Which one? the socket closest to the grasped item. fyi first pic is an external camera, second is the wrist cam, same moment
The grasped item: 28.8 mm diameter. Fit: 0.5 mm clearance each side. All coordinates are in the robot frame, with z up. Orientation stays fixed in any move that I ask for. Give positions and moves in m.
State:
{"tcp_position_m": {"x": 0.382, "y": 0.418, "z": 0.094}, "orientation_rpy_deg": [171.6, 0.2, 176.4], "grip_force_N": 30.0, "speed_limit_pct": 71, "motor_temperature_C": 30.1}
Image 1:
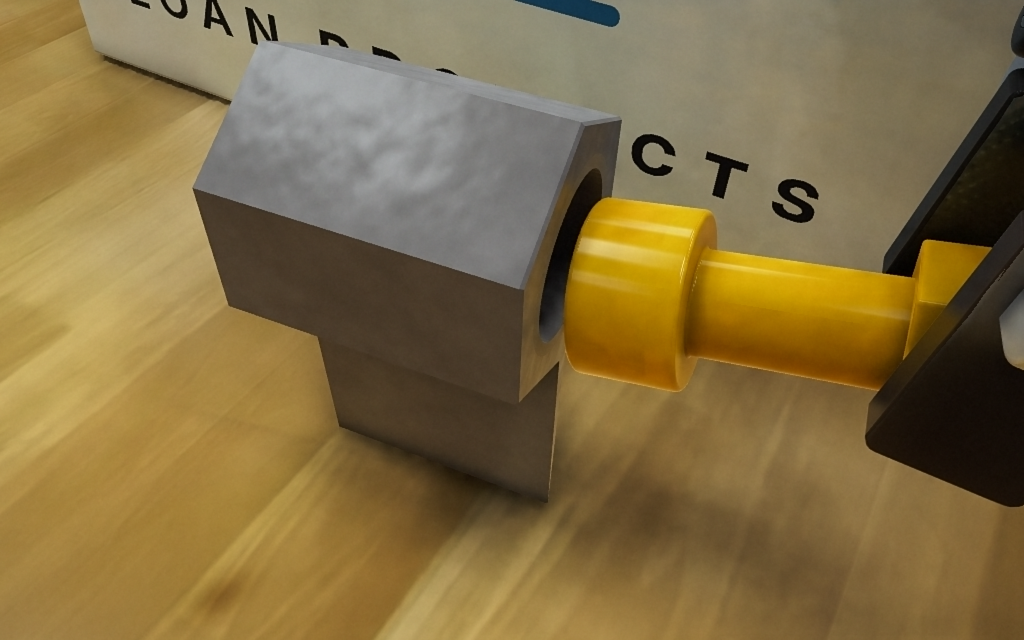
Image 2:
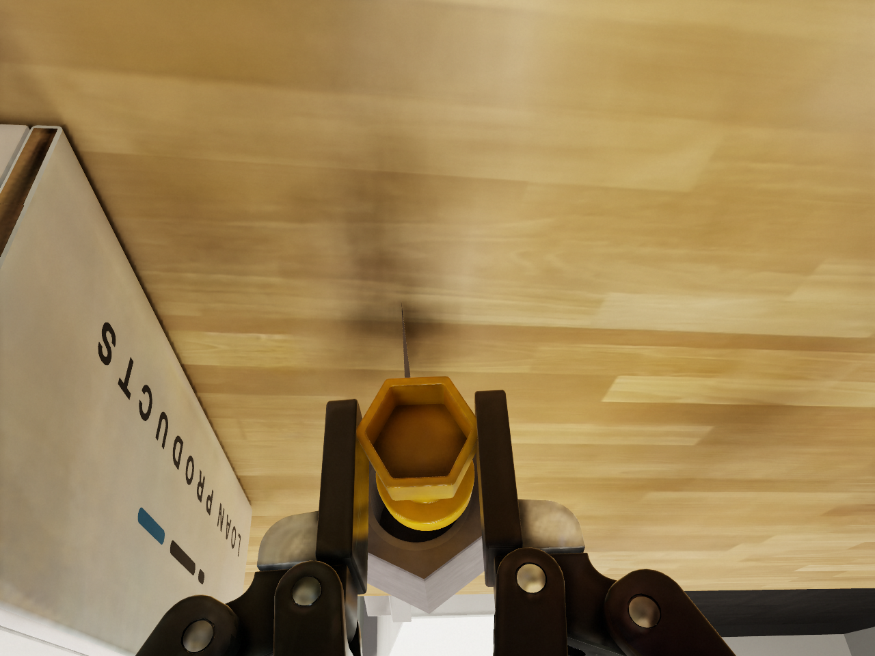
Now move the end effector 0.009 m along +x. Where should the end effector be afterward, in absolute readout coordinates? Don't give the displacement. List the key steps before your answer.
Now at {"x": 0.382, "y": 0.418, "z": 0.094}
Move by {"x": 0.009, "y": 0.000, "z": 0.000}
x: 0.382 + 0.009 = 0.391
y: 0.418 + 0.000 = 0.418
z: 0.094 + 0.000 = 0.094
Answer: {"x": 0.391, "y": 0.418, "z": 0.094}
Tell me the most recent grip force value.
30.0 N
